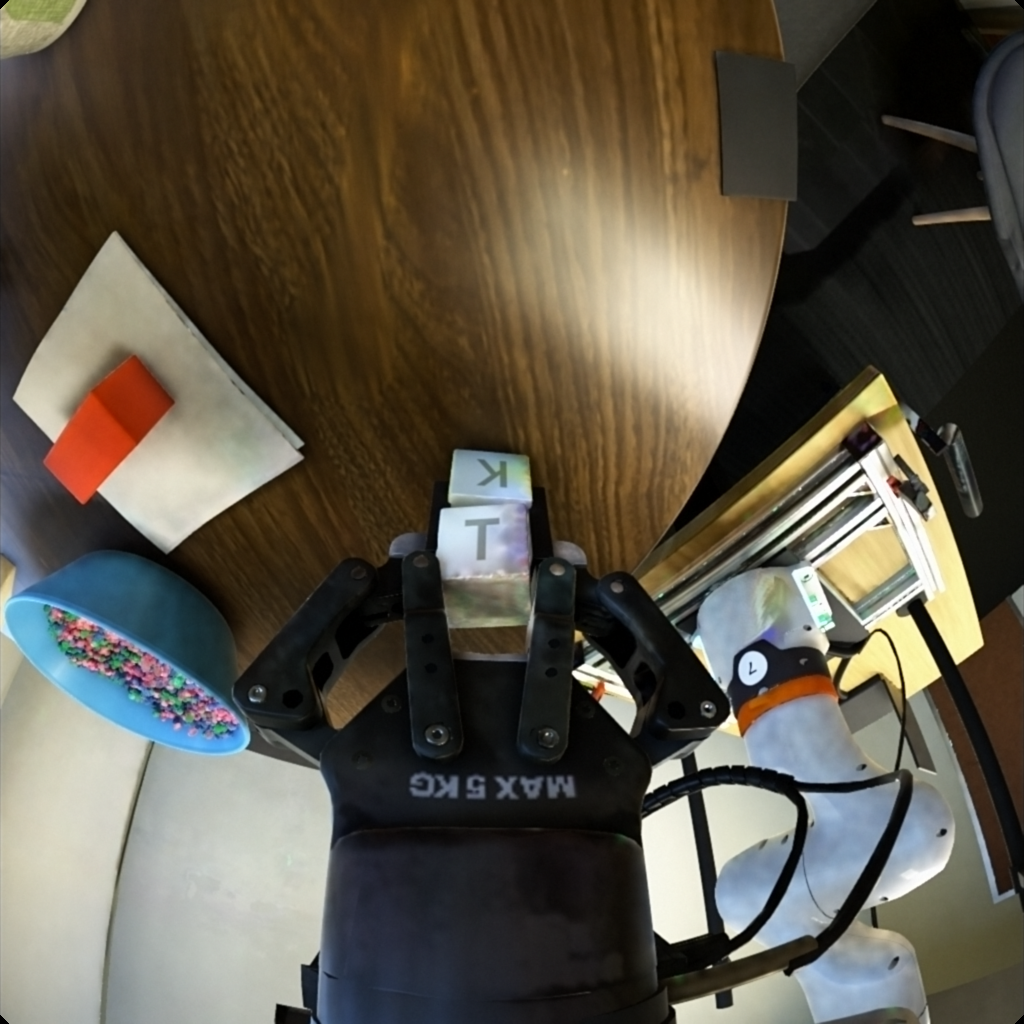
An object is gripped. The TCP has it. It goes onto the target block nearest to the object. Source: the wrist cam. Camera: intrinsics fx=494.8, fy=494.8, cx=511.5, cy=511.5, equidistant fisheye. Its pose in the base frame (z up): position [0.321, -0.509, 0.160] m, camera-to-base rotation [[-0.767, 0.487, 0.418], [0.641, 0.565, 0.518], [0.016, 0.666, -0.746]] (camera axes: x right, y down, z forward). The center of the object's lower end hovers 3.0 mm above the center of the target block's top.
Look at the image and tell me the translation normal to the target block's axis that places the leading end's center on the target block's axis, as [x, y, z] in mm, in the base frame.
[0.2, 0.1, 0.0]

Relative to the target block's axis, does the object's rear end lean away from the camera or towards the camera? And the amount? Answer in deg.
4° away

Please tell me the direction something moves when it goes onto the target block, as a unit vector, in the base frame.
[0.00, 0.00, -1.00]

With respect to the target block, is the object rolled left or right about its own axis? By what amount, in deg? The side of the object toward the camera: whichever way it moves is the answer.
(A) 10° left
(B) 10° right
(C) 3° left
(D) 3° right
A

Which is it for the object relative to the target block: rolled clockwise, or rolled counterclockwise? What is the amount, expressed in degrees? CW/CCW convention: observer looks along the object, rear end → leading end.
10° counterclockwise

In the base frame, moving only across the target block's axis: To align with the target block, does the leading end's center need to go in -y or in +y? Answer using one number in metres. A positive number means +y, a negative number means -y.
0.0001

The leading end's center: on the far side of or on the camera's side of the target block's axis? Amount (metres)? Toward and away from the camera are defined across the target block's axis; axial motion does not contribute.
0.0002 m to the camera's side

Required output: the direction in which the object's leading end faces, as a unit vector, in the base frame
[-0.05, -0.05, -1.00]

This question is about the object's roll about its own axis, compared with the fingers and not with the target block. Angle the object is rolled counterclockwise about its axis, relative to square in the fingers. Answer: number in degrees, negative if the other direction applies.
10

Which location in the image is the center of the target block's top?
[487, 528]

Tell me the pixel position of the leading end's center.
[487, 533]

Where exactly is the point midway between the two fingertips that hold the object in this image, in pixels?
[488, 501]

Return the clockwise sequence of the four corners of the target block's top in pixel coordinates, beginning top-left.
[448, 494], [533, 500], [522, 557], [445, 552]

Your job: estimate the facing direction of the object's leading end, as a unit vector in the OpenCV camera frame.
[-0.01, -0.72, 0.70]

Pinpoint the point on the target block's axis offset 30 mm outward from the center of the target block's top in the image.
[485, 591]

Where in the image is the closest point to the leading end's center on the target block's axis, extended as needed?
[487, 533]

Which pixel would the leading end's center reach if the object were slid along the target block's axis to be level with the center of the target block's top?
[487, 527]
